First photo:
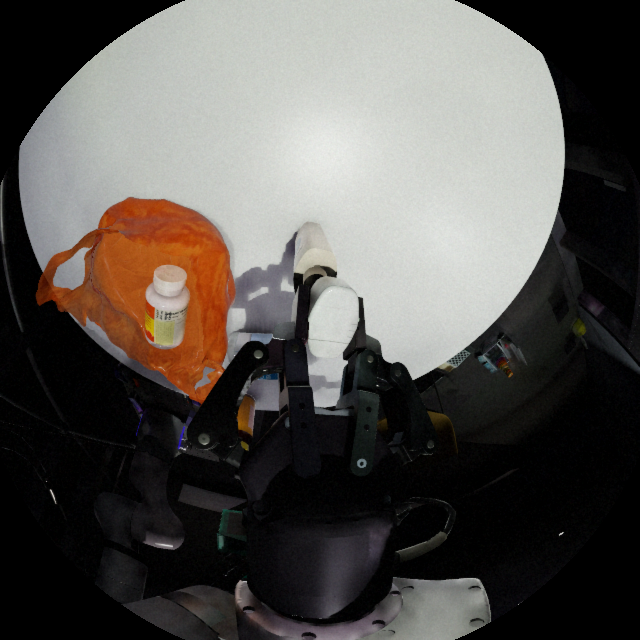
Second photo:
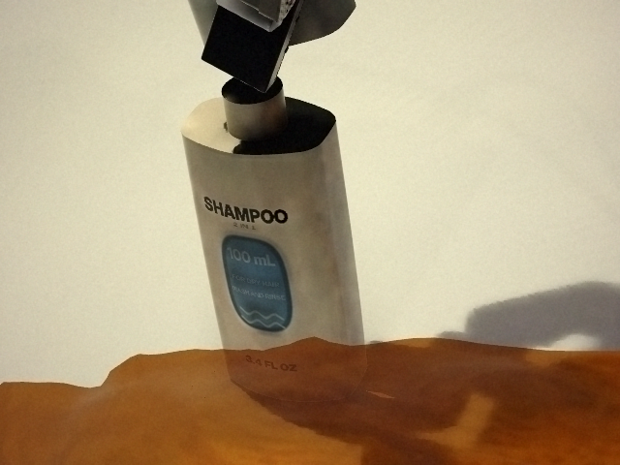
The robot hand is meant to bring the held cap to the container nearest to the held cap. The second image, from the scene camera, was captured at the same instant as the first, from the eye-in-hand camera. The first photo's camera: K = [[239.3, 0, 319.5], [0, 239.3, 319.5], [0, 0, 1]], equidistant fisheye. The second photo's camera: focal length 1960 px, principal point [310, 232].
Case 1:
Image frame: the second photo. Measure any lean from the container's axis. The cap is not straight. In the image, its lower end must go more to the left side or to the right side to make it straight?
left
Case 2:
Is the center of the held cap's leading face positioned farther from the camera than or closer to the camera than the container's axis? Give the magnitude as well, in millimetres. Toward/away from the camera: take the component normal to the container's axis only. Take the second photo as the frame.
farther, 2.9 mm
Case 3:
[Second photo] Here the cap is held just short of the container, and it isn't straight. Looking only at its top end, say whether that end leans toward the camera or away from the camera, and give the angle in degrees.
Away from the camera, 6.1°
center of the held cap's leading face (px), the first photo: [326, 310]
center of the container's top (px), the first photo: [316, 285]
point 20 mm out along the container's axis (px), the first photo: [318, 300]
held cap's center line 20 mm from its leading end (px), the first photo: [332, 323]
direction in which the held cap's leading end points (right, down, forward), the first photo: [-0.14, -0.40, 0.90]
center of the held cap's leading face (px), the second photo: [279, 24]
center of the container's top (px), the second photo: [251, 87]
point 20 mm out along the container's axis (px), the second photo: [241, 28]
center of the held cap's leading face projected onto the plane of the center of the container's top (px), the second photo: [287, 76]
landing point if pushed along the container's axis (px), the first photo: [323, 297]
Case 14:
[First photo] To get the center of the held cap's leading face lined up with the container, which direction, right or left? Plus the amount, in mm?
left, 3.8 mm
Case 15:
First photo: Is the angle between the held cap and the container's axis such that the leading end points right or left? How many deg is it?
left, 5.1°
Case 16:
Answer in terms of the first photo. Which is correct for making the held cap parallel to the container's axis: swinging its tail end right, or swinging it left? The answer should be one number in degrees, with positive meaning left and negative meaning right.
+5.1
